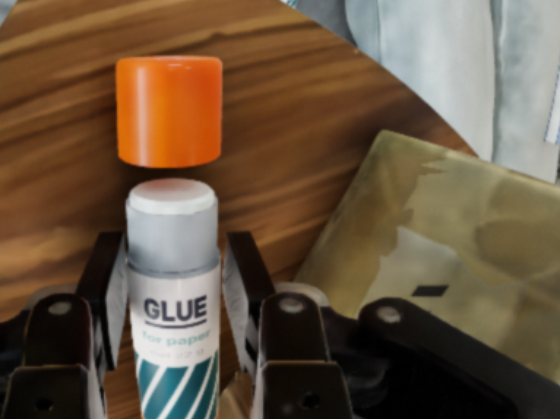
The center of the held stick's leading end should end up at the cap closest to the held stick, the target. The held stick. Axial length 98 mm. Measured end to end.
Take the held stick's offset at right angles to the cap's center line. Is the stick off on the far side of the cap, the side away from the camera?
No

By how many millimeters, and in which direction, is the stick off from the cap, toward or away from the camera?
4 mm toward the camera

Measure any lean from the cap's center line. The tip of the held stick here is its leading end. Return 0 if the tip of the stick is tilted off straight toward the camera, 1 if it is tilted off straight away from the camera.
1

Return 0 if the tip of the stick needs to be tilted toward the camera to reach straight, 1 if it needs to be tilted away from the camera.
0

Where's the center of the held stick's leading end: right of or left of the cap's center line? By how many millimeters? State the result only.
0 mm
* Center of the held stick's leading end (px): (171, 188)
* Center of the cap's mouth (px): (169, 153)
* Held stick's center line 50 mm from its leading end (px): (176, 342)
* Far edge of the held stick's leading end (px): (171, 177)
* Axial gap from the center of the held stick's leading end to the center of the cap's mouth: 9 mm
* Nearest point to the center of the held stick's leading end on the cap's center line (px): (170, 183)
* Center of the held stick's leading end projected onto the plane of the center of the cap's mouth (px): (171, 156)
